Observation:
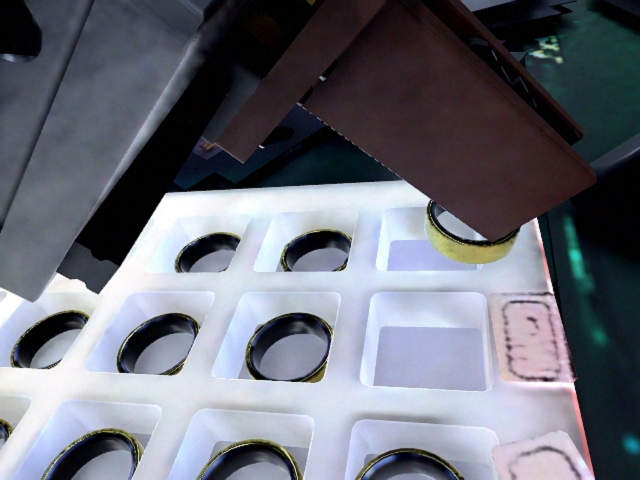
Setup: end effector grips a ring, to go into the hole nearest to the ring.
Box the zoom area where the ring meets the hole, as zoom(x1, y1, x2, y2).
zoom(250, 90, 640, 480)
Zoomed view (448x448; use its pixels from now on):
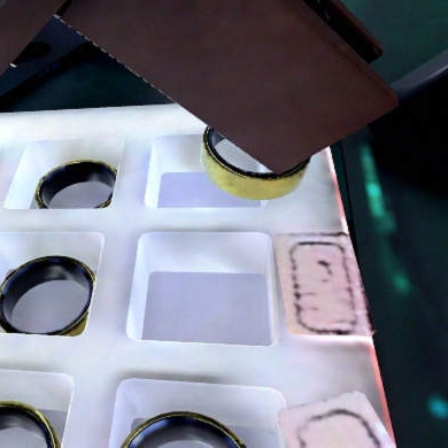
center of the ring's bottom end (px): (251, 163)
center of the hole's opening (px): (205, 168)
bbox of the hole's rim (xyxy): [144, 132, 267, 207]
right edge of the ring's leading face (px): (305, 167)
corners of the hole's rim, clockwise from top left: (154, 136), (261, 132), (267, 206), (144, 207)
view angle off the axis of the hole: 50°
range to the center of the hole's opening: 14.5 cm
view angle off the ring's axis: 47°
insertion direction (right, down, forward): [0.18, 0.76, 0.62]
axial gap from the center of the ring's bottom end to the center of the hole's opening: 4.8 mm
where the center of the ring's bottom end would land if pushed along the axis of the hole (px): (251, 179)
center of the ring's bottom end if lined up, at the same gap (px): (204, 152)
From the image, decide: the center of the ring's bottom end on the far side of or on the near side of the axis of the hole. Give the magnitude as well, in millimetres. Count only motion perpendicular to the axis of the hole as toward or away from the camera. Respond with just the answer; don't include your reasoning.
near side, 4.7 mm
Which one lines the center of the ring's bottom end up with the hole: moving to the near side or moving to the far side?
far side
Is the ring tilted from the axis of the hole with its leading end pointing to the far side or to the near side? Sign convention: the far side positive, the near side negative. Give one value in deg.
+5
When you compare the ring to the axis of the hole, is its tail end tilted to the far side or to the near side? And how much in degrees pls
near side, 5°
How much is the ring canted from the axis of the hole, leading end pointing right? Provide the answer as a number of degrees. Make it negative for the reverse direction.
-9
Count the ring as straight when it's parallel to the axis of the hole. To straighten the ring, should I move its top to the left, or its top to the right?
Top to the left
